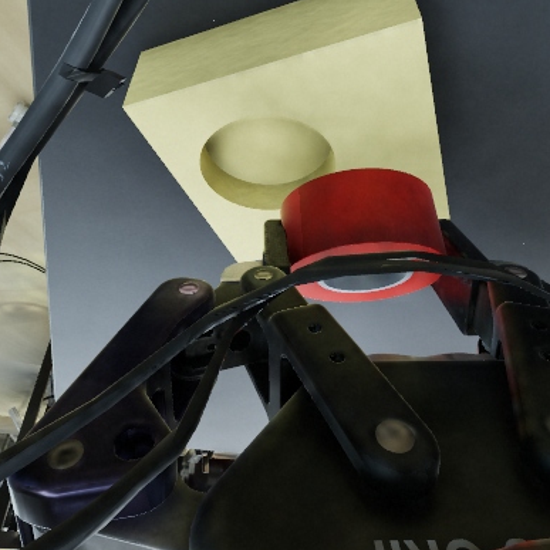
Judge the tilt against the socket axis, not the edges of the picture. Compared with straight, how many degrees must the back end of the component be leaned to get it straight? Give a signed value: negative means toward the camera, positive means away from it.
-10°
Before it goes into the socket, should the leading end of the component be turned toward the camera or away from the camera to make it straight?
away
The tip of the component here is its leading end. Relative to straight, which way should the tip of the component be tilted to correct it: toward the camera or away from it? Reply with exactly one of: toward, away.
away
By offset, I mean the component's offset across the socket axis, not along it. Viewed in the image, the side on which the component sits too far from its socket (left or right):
Right
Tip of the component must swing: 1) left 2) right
2
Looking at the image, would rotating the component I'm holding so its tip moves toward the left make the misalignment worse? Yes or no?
Yes
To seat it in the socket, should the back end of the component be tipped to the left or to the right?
left
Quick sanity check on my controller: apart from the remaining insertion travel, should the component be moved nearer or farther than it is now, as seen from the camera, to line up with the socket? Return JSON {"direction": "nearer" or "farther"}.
{"direction": "farther"}
